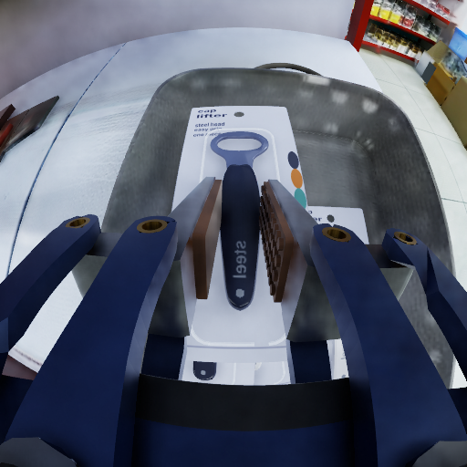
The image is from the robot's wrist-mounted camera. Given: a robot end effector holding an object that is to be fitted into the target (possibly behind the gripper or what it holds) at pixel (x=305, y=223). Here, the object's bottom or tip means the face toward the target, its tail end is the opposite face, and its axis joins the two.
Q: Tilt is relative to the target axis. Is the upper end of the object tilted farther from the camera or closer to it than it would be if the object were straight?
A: farther

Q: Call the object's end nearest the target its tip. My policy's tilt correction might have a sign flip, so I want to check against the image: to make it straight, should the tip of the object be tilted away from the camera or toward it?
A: The tip should be tilted away from the camera.

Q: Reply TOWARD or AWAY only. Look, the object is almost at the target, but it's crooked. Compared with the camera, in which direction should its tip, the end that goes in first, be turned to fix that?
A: AWAY

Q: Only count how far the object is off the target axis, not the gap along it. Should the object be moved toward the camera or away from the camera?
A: toward the camera

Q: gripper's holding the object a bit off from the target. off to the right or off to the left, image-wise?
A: to the left
